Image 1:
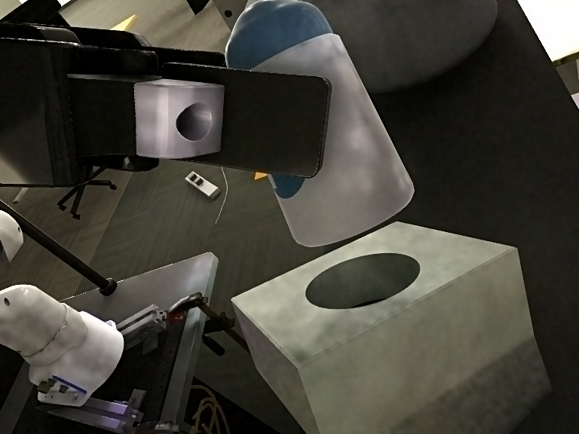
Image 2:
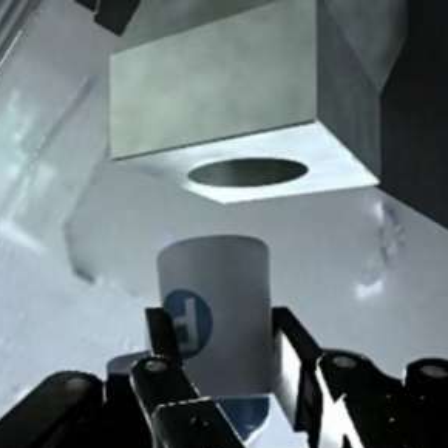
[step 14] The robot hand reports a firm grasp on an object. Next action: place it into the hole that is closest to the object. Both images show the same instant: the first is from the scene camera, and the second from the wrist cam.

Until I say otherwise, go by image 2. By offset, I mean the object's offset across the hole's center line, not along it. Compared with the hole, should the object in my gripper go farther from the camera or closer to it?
It should go closer to the camera.
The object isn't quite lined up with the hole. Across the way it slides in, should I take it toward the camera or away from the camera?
toward
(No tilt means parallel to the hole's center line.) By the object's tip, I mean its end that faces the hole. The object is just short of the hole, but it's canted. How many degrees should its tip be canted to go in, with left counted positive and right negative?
-4°
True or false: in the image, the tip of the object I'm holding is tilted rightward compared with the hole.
False
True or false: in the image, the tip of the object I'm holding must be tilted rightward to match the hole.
True
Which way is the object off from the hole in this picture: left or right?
left
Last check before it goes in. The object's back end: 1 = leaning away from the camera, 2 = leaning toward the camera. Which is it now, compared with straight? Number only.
2
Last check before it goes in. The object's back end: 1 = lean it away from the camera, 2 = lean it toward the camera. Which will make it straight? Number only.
1
